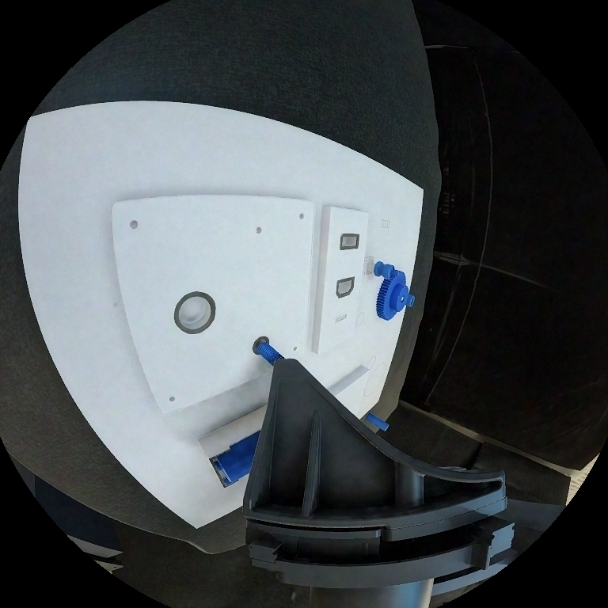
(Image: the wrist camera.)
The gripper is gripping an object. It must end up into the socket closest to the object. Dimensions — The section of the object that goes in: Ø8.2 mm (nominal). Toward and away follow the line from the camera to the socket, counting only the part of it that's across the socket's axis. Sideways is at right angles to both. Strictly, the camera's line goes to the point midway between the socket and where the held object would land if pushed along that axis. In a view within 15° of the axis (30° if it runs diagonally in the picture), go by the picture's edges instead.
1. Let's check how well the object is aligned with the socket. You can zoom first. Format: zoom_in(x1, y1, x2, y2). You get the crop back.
zoom_in(230, 290, 330, 390)
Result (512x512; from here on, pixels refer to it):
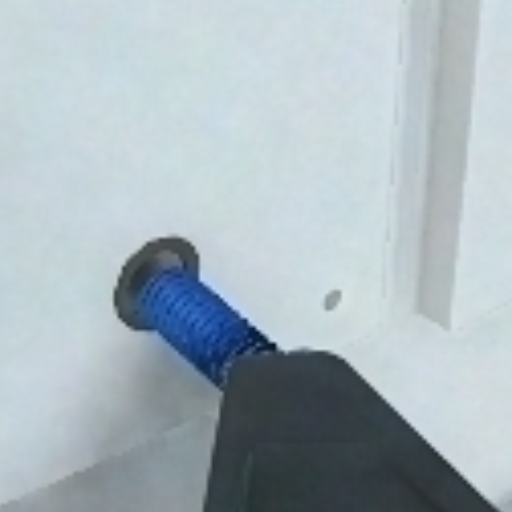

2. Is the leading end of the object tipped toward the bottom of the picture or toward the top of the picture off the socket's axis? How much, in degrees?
3° up

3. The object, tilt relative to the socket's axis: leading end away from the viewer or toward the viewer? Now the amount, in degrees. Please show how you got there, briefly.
If it were straight, the object would be seen about 45° from end-on
It's seen about 56° from end-on
Its rear end leans 56 - 45 = 11° away from the viewer, so its leading end points toward the viewer
Final answer: 11° toward
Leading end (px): (163, 292)
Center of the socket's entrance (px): (157, 284)
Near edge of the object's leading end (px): (147, 280)
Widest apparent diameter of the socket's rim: 72 px
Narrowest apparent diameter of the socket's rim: 52 px
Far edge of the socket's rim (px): (177, 300)
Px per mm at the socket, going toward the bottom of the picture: 8.2
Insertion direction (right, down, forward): [-0.68, -0.31, 0.66]
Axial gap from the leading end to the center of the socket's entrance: 1.7 mm
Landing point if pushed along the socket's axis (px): (156, 286)
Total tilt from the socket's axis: 11°
